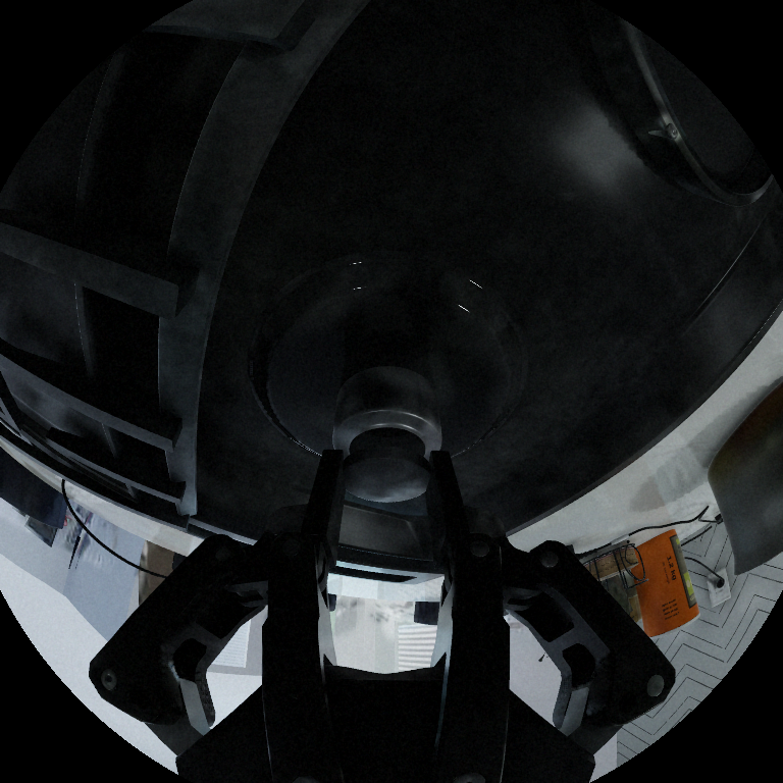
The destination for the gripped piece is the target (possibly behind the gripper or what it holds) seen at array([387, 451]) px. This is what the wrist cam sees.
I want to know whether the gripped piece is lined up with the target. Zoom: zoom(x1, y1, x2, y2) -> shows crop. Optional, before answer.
zoom(320, 380, 460, 520)
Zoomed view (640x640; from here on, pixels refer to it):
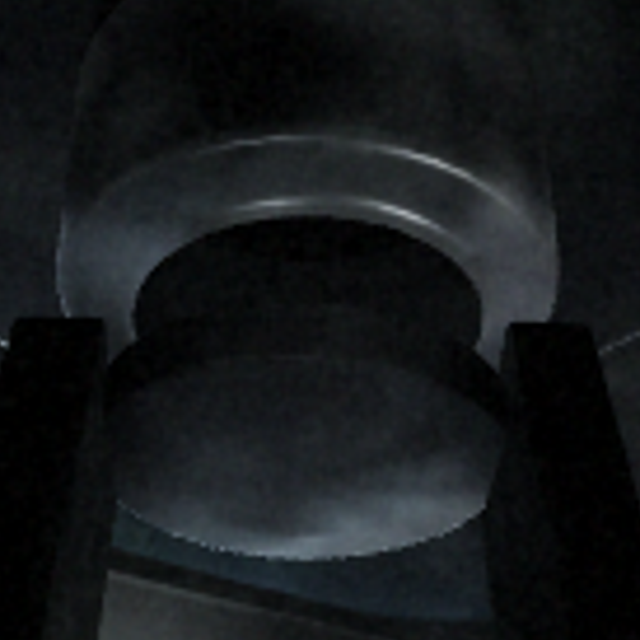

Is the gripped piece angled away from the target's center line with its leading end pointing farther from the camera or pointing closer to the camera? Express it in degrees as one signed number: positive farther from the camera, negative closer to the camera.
-0.6
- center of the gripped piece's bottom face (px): [302, 414]
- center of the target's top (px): [306, 327]
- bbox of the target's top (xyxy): [122, 209, 493, 421]
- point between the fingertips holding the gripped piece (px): [301, 405]
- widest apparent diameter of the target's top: 372 px
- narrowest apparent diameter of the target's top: 212 px
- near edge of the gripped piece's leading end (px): [302, 294]
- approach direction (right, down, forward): [0.00, -0.69, 0.72]
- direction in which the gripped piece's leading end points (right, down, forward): [0.01, -0.70, 0.72]
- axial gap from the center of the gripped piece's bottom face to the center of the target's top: 9 mm
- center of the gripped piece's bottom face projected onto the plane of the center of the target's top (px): [302, 326]
